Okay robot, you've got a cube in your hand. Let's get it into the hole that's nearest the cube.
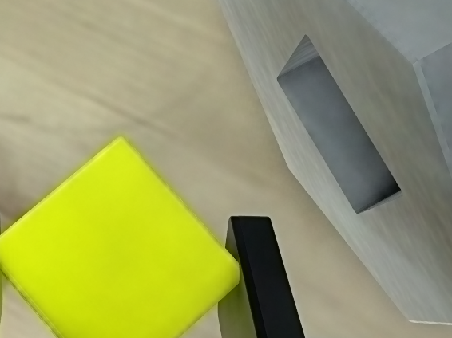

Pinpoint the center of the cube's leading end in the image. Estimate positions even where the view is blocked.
x=174, y=218

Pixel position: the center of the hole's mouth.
x=333, y=130

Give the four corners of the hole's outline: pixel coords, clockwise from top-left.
x=306, y=33, x=404, y=195, x=356, y=214, x=276, y=78

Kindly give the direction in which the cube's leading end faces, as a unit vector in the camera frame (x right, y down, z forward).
[0.75, -0.63, 0.19]

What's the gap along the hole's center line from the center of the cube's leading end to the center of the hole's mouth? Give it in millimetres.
33 mm

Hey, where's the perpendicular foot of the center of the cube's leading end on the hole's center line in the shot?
x=173, y=217

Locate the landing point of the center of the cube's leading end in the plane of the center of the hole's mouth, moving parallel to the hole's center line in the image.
x=337, y=130

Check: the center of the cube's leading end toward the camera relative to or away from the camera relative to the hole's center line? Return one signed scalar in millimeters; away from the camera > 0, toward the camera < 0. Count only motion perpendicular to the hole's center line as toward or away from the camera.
-2

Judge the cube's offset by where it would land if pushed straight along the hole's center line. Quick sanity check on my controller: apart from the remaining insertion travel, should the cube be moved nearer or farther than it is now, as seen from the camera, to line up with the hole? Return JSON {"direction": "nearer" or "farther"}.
{"direction": "farther"}

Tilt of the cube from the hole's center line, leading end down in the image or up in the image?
up

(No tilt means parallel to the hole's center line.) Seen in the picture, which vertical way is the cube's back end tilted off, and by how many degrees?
Down, 12.4°

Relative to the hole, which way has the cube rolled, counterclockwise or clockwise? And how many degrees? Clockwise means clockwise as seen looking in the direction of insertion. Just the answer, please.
counterclockwise, 2.1 deg

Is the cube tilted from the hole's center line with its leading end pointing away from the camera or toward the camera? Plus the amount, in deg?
away, 6.4 deg

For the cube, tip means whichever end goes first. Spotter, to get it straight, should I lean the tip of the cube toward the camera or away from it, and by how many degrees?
Toward the camera, 6.4°
